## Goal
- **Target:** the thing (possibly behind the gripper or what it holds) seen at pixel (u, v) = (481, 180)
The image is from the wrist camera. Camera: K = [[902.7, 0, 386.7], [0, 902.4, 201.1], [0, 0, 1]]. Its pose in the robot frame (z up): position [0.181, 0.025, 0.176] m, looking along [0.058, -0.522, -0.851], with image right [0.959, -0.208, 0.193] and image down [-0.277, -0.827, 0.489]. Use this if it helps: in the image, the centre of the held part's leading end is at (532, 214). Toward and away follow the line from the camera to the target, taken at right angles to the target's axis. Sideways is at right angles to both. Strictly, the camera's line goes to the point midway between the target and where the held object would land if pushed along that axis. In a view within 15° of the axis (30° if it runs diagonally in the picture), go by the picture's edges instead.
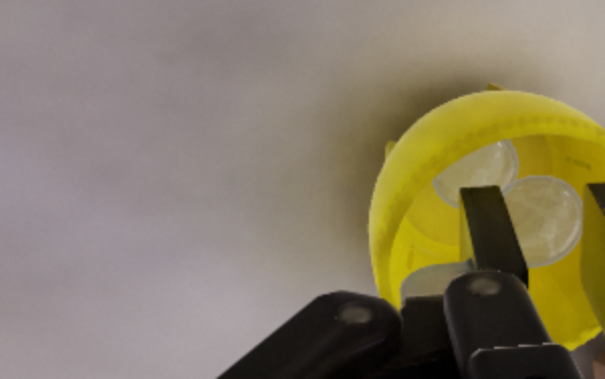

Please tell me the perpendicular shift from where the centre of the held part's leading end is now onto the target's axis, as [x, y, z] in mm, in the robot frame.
[-4.0, -4.0, 0.0]
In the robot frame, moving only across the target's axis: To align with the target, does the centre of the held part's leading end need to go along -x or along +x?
-x
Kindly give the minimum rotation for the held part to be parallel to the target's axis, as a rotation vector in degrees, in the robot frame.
[-2, 9, 0]
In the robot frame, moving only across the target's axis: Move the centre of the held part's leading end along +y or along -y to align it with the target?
-y
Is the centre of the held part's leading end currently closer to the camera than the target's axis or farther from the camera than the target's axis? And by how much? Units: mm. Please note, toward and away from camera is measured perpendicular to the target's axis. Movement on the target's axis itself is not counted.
Closer, 2.5 mm
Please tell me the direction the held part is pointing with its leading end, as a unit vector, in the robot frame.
[0.16, 0.04, -0.99]
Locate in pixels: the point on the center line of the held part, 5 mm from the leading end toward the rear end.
(537, 229)
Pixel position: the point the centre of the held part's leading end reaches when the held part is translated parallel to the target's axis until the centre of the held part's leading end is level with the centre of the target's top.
(496, 159)
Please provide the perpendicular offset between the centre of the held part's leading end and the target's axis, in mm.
5.7 mm
